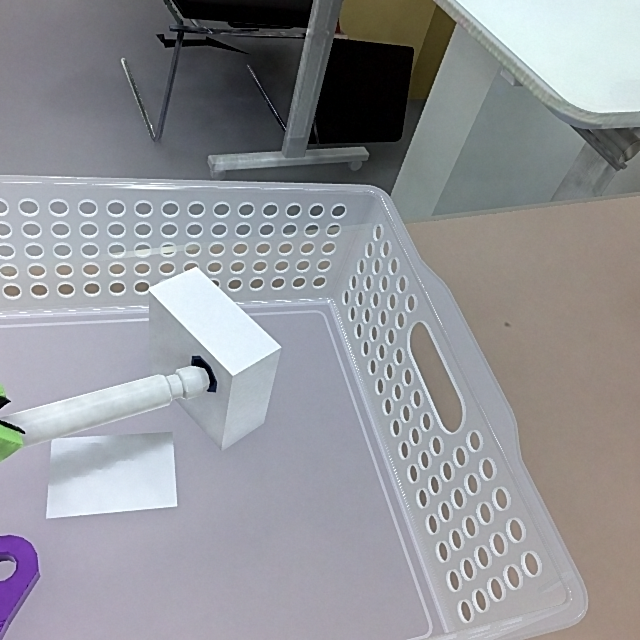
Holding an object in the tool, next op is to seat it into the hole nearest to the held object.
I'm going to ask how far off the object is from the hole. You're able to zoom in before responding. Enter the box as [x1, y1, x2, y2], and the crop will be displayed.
[80, 300, 220, 440]
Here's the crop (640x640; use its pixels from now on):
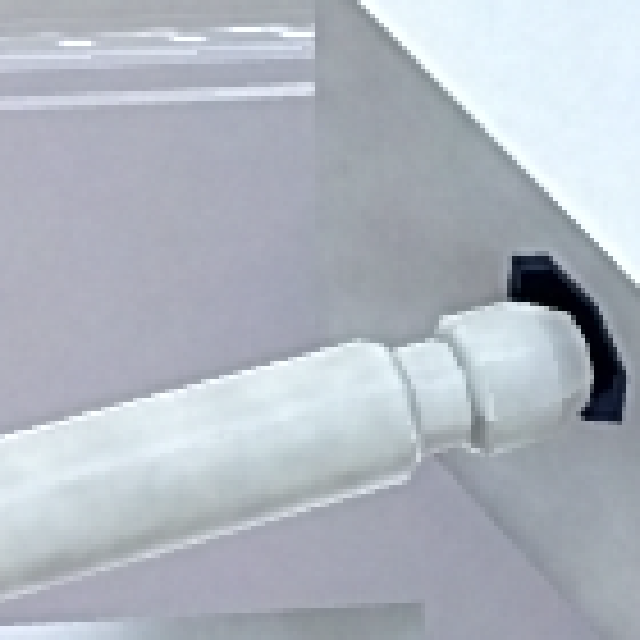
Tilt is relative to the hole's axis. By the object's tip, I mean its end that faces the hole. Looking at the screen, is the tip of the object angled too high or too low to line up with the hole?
Too low
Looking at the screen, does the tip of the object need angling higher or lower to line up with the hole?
Higher
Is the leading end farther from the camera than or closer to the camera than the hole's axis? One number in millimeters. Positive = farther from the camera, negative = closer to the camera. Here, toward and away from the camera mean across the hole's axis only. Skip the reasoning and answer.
-3.5
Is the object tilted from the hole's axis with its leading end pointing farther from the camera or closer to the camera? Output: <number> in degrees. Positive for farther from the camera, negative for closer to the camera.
-4
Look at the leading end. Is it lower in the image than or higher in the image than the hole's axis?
lower
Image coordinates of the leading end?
(573, 356)
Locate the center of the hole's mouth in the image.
(566, 338)
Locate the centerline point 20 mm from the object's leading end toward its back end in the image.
(358, 416)
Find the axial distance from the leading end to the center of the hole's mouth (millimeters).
1.8
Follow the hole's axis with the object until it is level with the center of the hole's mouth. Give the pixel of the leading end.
(589, 346)
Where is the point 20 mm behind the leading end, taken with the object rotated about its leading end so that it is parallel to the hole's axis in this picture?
(384, 464)
